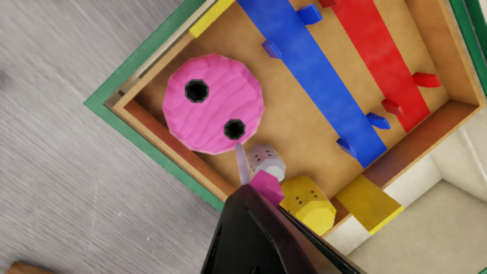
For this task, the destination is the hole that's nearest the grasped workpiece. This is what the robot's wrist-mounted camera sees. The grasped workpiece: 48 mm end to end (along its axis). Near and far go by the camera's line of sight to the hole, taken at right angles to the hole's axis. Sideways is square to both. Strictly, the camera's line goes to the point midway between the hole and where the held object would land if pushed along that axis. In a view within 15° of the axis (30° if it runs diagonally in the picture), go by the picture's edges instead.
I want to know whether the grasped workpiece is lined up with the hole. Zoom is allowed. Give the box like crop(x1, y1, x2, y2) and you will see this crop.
crop(180, 110, 280, 210)
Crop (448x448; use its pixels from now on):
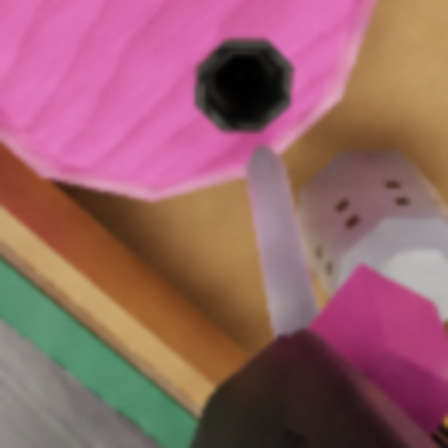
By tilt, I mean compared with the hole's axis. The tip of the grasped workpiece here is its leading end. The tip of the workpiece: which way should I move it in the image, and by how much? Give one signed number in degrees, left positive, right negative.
6.8°
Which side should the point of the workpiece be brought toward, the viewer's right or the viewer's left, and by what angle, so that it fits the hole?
The viewer's left, 6.8°
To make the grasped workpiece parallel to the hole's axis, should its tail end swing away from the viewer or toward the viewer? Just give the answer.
Toward
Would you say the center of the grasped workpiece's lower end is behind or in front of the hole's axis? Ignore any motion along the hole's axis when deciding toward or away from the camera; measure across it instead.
Behind
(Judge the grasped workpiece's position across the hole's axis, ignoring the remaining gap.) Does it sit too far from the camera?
Yes.
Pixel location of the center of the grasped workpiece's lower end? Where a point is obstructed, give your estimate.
[261, 150]
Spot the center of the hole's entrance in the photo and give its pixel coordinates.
[244, 86]
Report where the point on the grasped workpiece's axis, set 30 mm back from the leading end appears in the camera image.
[296, 324]
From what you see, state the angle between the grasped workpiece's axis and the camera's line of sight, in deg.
28.2°
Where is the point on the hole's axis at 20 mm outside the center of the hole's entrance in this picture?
[284, 162]
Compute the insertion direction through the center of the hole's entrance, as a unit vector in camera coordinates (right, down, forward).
[-0.20, -0.35, 0.91]
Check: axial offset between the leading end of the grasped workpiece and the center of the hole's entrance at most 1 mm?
Yes
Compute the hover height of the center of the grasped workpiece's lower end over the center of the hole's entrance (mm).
0 mm
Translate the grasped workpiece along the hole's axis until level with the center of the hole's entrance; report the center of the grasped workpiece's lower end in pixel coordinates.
[260, 149]
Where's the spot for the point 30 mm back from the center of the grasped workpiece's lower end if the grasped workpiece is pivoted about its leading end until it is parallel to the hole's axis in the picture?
[330, 292]
